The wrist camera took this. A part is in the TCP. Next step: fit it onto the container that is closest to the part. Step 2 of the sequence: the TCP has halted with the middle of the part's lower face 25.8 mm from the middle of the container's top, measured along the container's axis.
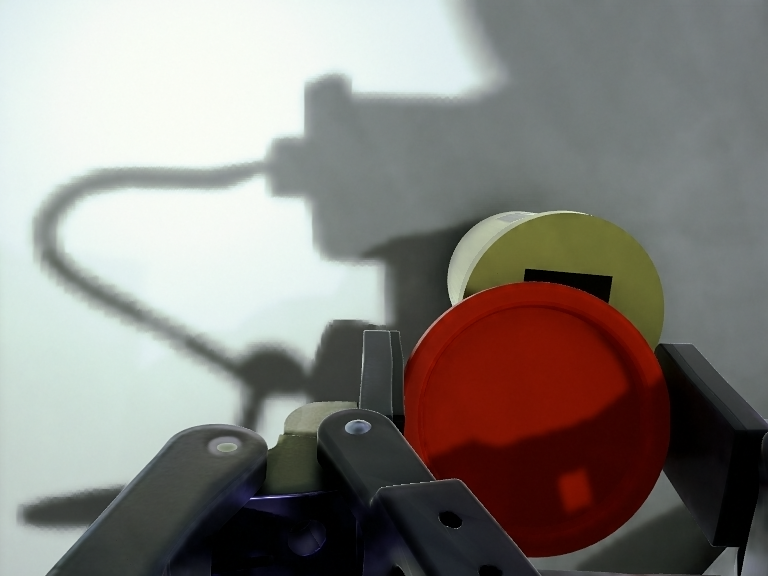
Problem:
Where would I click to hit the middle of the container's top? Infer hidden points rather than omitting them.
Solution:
(563,316)
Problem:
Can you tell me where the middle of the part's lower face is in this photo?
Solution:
(527,414)
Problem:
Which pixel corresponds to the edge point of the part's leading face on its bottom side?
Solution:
(529,547)
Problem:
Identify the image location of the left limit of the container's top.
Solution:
(459,317)
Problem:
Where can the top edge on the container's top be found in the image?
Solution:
(567,211)
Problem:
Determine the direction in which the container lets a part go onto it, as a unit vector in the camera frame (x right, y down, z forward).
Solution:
[-0.06, -0.18, 0.98]
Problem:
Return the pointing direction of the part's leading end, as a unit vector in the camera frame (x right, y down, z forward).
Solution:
[-0.03, 0.04, 1.00]
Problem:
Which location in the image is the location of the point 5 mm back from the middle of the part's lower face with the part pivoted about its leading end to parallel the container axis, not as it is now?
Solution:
(534,423)
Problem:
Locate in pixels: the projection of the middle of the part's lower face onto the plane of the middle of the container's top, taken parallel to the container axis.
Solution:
(500,376)
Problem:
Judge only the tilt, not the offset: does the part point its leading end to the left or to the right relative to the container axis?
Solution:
Right
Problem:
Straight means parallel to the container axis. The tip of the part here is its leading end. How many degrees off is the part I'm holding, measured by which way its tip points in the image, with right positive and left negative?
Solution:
2°
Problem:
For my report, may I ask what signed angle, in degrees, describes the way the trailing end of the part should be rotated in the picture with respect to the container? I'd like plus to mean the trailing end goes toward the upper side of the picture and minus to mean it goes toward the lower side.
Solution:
-12°
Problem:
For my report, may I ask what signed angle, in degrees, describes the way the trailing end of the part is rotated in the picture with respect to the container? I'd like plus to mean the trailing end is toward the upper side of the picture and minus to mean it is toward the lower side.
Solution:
+12°
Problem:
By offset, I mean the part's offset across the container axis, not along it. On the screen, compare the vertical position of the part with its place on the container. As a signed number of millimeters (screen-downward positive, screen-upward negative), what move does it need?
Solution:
-13.5 mm
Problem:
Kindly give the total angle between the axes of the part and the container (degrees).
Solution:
13
